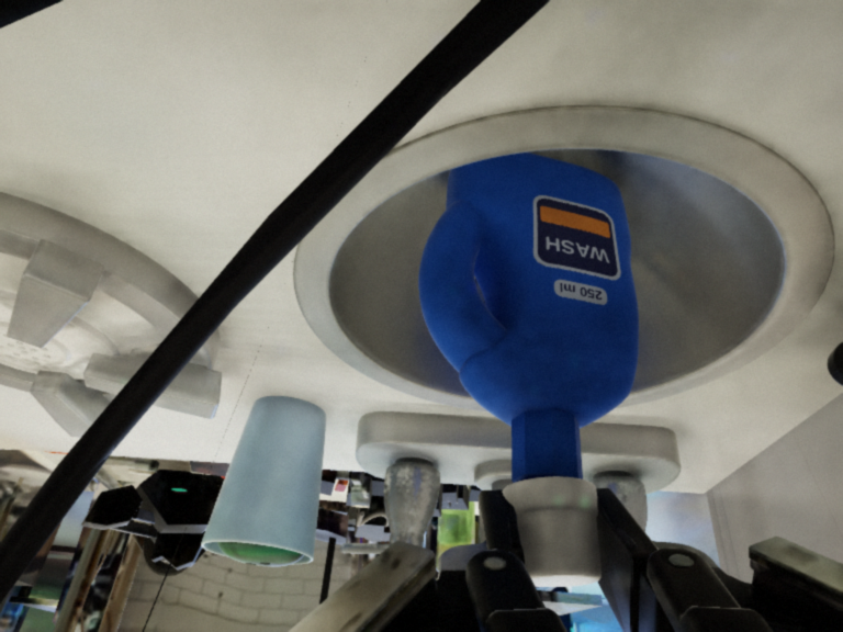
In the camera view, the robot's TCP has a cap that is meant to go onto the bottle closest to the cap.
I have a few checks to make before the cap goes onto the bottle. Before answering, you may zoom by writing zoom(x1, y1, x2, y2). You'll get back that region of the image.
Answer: zoom(450, 420, 660, 630)
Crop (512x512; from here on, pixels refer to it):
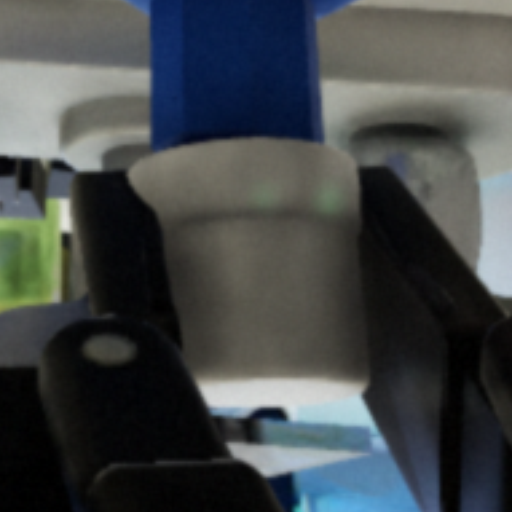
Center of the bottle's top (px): (237, 155)
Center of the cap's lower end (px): (239, 171)
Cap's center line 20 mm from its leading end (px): (261, 363)
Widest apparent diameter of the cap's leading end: 230 px
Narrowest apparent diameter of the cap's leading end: 64 px
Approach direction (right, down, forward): [0.08, -0.84, 0.54]
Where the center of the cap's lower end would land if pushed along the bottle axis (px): (238, 139)
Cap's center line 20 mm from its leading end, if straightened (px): (247, 362)
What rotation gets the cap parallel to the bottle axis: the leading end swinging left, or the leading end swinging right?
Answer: Right
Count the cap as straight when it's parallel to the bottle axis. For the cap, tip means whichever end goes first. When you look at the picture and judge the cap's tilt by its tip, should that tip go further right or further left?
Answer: The tip should go further right.
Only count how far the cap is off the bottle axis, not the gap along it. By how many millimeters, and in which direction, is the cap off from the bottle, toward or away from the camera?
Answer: 6 mm toward the camera
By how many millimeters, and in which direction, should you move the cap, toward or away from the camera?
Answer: 6 mm away from the camera
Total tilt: 4°
